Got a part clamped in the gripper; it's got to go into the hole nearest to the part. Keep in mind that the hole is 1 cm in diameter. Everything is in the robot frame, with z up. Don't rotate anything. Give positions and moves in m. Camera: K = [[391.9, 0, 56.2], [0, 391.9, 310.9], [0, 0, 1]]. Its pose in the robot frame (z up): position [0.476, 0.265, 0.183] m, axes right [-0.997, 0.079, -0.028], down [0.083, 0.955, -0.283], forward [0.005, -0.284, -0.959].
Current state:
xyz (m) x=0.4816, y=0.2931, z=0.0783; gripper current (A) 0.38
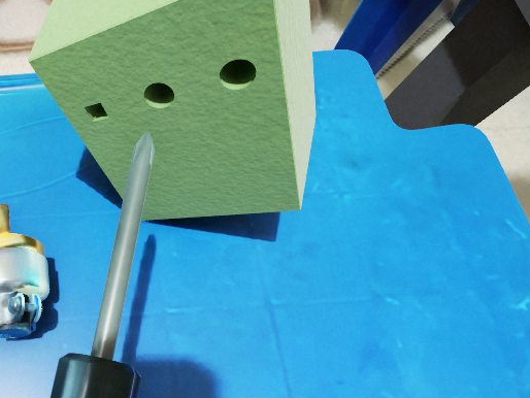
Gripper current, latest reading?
0.38 A
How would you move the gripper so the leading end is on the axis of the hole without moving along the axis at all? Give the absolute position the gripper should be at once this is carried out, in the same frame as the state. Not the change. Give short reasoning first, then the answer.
Now at x=0.4816, y=0.2931, z=0.0783
Move by x=0.0001, y=-0.0001, z=-0.0072
x: 0.4816 + 0.0001 = 0.4817
y: 0.2931 - 0.0001 = 0.2930
z: 0.0783 - 0.0072 = 0.0711
Answer: x=0.4817, y=0.2930, z=0.0711
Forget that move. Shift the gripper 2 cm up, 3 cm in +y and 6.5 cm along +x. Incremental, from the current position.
x=0.0650, y=0.0300, z=0.0200
